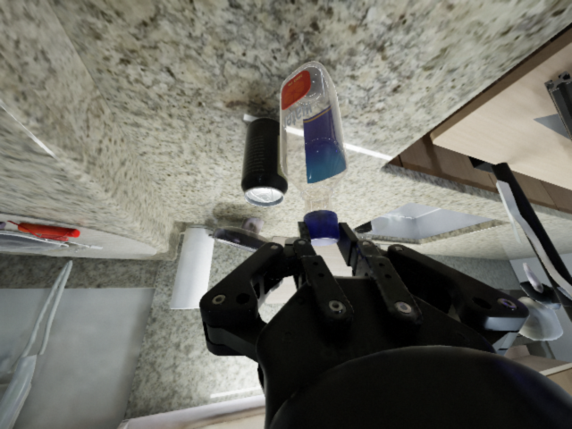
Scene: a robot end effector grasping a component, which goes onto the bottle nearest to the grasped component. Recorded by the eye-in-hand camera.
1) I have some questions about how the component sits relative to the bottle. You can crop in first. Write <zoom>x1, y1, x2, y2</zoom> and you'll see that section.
<zoom>280, 180, 380, 280</zoom>
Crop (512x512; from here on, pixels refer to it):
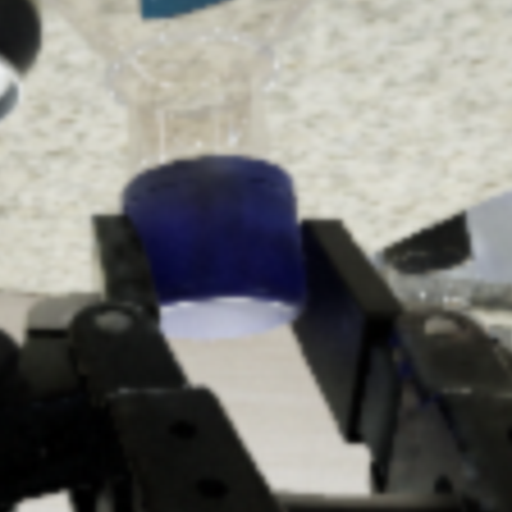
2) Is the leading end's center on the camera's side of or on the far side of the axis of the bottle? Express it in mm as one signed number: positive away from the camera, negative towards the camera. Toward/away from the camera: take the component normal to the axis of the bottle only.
-1
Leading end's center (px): (205, 192)
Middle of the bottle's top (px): (200, 171)
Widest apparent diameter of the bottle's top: 142 px
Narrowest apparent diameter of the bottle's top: 55 px
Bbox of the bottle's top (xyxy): [130, 142, 272, 197]
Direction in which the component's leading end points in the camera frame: [-0.01, -0.91, 0.42]
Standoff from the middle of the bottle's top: 4 mm
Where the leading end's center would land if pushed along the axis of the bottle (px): (203, 170)
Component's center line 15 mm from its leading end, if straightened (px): (213, 273)
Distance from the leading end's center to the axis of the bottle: 1 mm
